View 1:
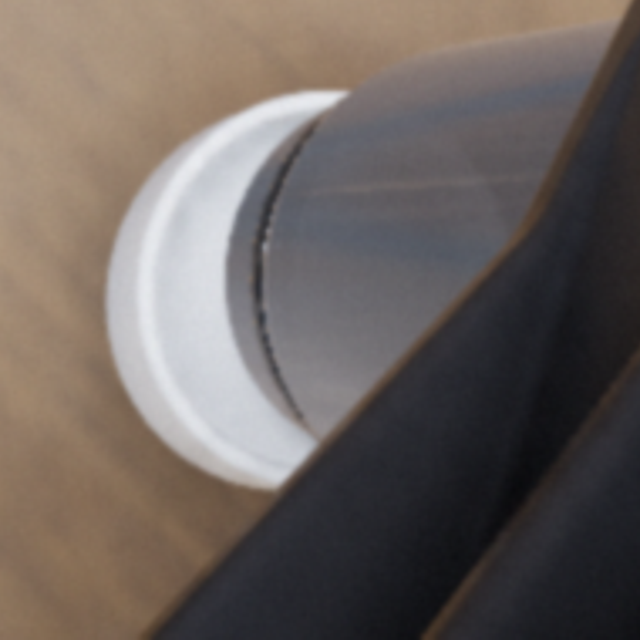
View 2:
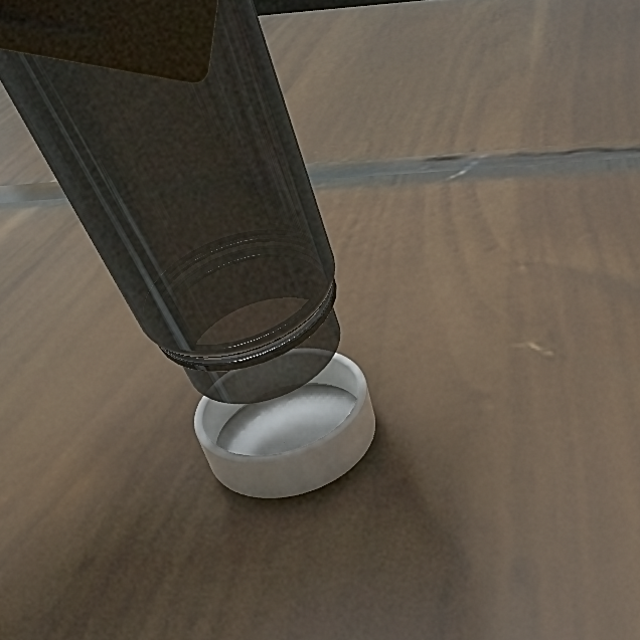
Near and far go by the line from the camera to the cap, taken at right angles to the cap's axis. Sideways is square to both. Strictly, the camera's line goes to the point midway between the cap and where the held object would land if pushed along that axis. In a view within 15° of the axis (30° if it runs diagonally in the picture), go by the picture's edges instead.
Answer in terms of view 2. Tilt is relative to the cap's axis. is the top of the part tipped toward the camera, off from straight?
yes
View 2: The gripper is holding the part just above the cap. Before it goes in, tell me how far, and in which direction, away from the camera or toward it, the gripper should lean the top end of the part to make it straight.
4.8 degrees, away from the camera
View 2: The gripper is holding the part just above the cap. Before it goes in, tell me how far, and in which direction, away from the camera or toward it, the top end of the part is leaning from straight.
4.8 degrees, toward the camera
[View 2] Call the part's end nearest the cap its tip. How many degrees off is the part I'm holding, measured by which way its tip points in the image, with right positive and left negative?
3.7°
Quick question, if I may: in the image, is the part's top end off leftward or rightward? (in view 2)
It is off 3.7° leftward.
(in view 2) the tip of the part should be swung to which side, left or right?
left
